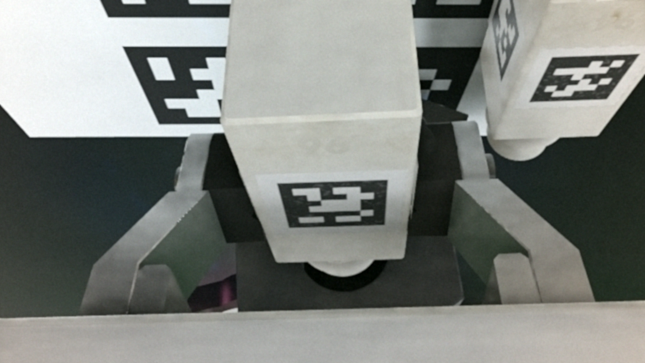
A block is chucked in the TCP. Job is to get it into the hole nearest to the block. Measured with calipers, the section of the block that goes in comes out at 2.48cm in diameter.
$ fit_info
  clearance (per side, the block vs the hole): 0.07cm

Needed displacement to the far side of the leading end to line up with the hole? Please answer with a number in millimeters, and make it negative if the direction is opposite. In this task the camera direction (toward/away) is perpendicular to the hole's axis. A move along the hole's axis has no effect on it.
0
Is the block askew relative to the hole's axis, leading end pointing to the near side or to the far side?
Near side
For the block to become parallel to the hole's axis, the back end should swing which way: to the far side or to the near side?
Near side
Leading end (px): (343, 243)
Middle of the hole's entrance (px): (343, 246)
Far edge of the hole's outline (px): (339, 204)
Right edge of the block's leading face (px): (378, 239)
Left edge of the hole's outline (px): (298, 251)
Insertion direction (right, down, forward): [0.06, 0.40, 0.91]
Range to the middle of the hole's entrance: 17.3 cm
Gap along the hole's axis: 3 mm
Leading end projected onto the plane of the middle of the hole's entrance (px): (343, 246)
